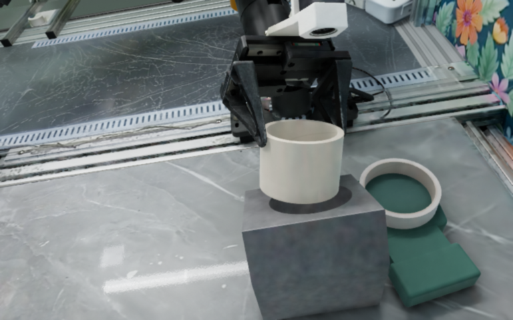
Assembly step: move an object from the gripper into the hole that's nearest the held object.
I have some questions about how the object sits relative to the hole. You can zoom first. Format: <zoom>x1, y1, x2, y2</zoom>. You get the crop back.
<zoom>230, 100, 390, 260</zoom>
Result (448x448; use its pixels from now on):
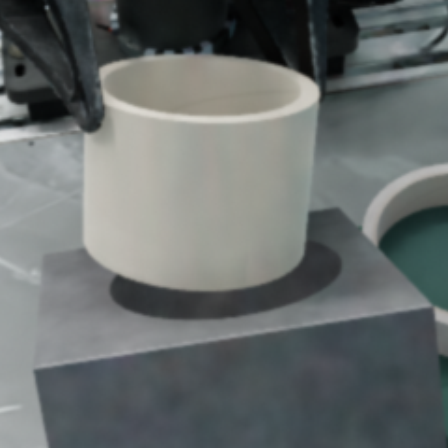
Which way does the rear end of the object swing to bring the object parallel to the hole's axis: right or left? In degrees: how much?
10° left
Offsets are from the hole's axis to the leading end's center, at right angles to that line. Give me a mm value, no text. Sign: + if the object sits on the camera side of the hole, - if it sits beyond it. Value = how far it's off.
-8
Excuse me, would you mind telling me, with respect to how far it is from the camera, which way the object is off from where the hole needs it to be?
Too far from the camera
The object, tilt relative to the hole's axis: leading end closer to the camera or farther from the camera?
Farther
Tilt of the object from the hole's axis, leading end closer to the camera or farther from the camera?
Farther
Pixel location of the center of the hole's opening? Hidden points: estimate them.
(223, 273)
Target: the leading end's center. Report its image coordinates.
(192, 238)
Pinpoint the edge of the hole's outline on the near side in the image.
(231, 317)
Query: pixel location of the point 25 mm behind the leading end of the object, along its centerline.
(196, 175)
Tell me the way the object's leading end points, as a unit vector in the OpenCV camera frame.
[-0.01, 0.93, 0.37]
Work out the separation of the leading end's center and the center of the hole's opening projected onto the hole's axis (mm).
12
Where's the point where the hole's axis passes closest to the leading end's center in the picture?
(219, 241)
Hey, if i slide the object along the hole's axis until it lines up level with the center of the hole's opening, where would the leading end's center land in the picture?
(197, 269)
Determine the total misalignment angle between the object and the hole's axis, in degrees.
13
